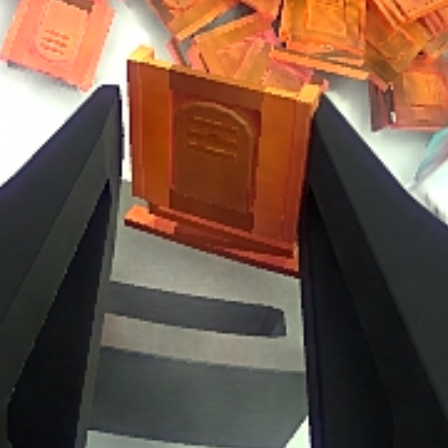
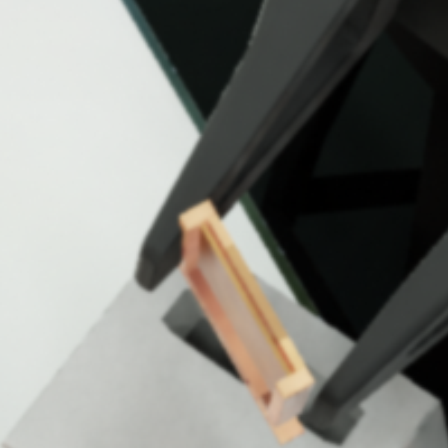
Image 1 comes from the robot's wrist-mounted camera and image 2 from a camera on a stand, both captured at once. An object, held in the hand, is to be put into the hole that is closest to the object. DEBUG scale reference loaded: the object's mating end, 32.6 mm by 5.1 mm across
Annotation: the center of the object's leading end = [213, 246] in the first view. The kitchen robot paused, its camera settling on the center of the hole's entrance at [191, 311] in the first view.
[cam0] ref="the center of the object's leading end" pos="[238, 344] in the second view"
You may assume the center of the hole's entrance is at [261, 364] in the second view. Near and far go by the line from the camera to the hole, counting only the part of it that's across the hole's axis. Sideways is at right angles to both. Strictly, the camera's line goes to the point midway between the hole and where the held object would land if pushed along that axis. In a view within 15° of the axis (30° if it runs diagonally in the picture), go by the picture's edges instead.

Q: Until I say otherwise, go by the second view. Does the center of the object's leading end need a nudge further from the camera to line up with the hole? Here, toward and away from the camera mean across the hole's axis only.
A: yes

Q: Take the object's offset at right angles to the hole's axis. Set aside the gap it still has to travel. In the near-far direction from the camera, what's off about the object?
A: It's too near the camera.

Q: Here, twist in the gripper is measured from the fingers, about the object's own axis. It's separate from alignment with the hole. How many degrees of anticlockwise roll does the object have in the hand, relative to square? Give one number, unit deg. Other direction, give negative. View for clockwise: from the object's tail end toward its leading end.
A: -21.7

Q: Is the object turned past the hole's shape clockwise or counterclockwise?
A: clockwise

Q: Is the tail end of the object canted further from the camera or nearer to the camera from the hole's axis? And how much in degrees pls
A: 11.3° nearer

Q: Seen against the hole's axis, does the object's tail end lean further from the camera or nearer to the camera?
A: nearer

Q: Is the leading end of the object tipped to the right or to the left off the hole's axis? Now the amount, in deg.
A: 6.2° left

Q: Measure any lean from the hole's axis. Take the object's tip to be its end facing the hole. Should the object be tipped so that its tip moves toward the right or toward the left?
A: Its tip should move toward the right.

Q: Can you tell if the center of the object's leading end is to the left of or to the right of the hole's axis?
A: left
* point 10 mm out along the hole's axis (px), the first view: [205, 278]
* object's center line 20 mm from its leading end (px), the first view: [217, 158]
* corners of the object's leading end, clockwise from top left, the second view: [173, 258], [196, 245], [304, 432], [280, 446]
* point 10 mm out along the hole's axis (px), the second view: [252, 345]
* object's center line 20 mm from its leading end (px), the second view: [242, 319]
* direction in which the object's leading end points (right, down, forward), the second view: [0.00, 0.31, 0.95]
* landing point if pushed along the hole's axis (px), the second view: [253, 376]
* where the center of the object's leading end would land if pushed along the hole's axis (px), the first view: [191, 302]
